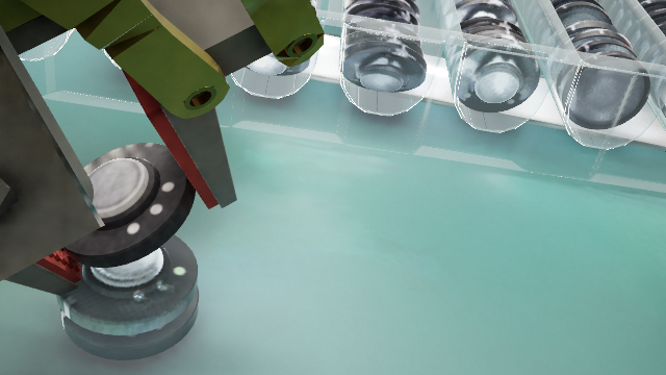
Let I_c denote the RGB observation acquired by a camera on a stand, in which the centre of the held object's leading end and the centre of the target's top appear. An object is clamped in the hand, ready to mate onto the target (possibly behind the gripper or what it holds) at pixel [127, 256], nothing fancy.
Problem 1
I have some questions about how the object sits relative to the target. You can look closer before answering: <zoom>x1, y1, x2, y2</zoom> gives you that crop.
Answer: <zoom>10, 110, 240, 340</zoom>
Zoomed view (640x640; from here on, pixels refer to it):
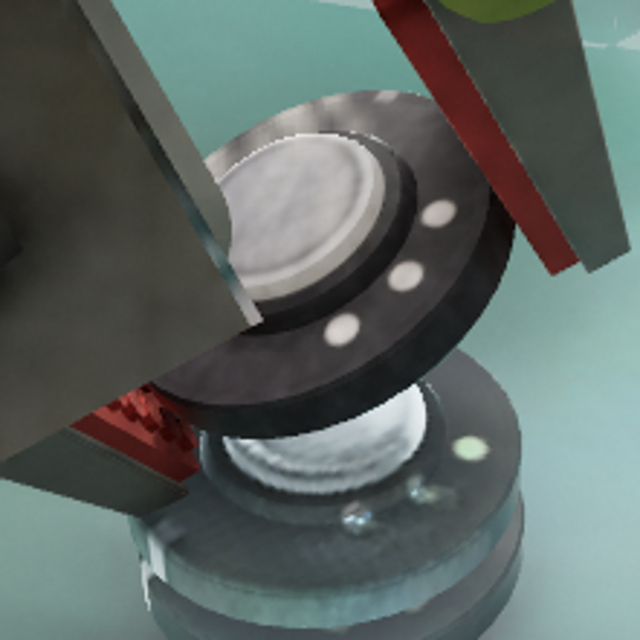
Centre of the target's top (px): (325, 407)
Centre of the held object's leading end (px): (331, 273)
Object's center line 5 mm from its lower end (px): (305, 239)
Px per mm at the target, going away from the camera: 7.5
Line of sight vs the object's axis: 49°
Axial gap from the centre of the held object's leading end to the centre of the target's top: 11.9 mm
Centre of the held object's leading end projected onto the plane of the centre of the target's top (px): (335, 369)
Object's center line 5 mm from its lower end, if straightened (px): (329, 230)

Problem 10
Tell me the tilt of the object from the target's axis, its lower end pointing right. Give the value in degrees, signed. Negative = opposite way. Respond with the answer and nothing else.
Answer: +25

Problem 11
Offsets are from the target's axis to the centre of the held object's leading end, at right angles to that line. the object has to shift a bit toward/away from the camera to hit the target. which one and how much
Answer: toward, 5.1 mm

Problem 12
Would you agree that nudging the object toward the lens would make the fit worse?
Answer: No

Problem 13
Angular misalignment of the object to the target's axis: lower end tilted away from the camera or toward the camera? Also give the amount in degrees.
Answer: 6° away

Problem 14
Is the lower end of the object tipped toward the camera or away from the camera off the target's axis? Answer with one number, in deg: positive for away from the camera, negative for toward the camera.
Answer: +6
